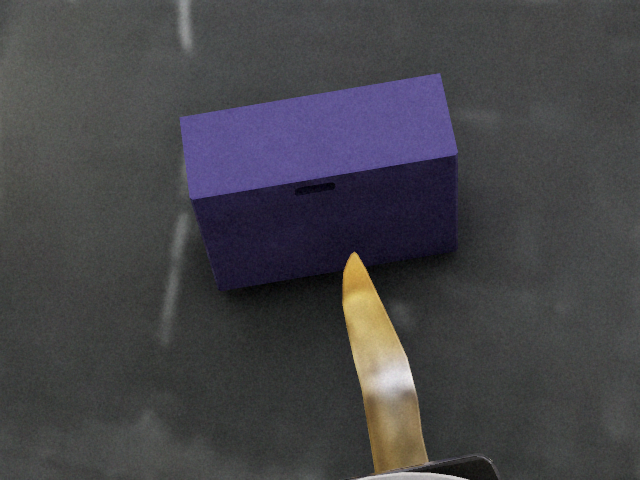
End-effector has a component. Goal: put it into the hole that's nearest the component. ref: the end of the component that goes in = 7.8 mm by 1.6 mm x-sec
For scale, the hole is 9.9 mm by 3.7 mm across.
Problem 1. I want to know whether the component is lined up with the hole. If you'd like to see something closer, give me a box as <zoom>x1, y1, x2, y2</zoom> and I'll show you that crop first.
<zoom>150, 100, 450, 400</zoom>
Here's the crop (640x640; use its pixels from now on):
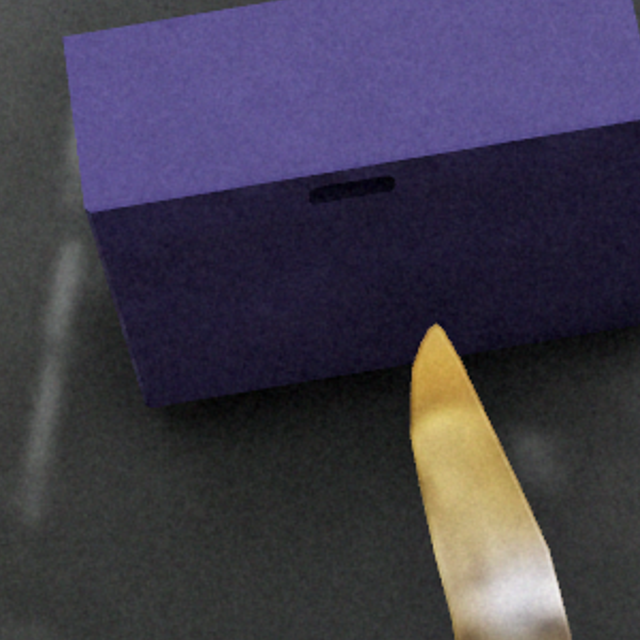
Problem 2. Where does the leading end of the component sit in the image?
[432, 323]
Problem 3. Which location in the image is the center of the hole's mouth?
[351, 189]
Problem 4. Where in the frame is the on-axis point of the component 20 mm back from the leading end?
[465, 491]
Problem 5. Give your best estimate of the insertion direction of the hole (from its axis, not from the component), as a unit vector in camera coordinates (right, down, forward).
[-0.15, -0.87, 0.47]
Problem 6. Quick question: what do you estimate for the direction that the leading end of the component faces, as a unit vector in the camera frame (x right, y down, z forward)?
[-0.17, -0.87, 0.46]
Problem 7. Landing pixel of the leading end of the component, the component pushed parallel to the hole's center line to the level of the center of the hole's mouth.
[403, 164]
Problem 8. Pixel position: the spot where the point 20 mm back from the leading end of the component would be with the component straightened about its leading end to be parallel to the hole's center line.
[462, 490]
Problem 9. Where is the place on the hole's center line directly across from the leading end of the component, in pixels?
[378, 347]
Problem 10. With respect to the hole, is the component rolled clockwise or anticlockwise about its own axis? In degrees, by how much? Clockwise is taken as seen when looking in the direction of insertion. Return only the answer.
2.6° clockwise
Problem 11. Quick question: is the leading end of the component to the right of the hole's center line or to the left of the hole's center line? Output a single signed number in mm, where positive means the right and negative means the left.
6
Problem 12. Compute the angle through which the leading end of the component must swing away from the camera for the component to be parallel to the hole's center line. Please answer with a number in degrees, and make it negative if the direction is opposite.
0.8
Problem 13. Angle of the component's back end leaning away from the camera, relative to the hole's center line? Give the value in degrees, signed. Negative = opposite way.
0.8
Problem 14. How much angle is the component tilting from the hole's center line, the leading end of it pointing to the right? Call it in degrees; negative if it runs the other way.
-0.9
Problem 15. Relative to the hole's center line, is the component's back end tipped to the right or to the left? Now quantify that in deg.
0.9° right
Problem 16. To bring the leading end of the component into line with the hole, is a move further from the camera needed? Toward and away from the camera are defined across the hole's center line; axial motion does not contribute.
yes
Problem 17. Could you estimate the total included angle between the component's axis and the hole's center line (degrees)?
1.2
